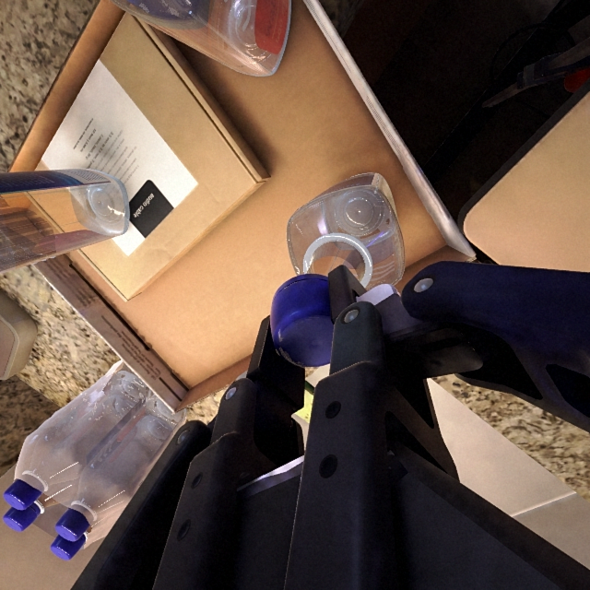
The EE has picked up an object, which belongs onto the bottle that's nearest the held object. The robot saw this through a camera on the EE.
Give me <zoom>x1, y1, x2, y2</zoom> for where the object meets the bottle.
<zoom>240, 220, 380, 360</zoom>
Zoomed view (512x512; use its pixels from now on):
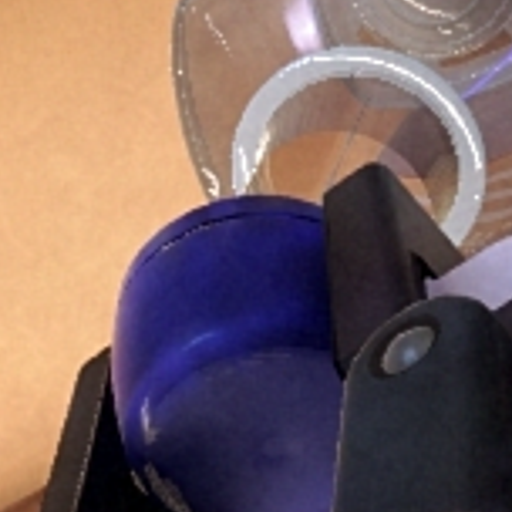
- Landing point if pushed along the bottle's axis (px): (276, 255)
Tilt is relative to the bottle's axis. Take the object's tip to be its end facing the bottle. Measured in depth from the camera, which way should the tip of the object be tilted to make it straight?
Away from the camera
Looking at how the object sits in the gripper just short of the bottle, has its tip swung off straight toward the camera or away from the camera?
Its tip has swung 5.1° toward the camera.
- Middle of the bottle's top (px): (333, 225)
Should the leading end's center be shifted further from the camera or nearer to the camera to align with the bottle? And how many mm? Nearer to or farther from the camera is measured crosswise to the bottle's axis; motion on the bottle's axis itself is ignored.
Nearer, 6.6 mm
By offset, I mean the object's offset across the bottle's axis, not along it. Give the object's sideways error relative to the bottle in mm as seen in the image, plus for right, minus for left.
-4.8 mm
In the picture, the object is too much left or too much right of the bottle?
Too much left
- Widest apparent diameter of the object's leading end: 271 px
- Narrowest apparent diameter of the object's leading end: 212 px
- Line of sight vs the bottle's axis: 23.6 deg
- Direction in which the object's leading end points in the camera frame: [-0.06, -0.59, 0.80]
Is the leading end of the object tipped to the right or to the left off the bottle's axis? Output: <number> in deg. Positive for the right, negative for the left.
-20.7
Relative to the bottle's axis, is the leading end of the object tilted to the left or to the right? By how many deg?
Left, 20.7 deg
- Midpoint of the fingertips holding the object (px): (279, 327)
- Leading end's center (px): (252, 304)
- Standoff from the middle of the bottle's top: 13.5 mm
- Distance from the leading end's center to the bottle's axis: 8.1 mm
